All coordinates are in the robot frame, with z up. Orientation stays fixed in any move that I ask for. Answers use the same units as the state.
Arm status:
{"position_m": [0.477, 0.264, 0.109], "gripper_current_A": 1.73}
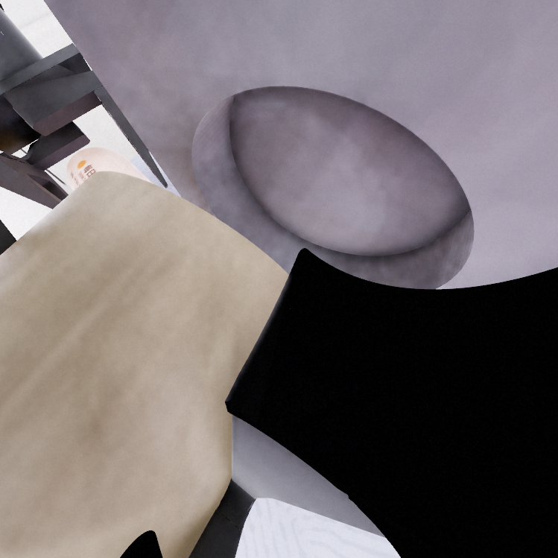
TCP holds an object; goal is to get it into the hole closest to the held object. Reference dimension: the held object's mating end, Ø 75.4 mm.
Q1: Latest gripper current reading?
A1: 1.73 A
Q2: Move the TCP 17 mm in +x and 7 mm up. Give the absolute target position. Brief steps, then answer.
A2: Now at [0.477, 0.264, 0.109]
Move by [0.017, 0.000, 0.007]
x: 0.477 + 0.017 = 0.494
y: 0.264 + 0.000 = 0.264
z: 0.109 + 0.007 = 0.116
Final answer: [0.494, 0.264, 0.116]
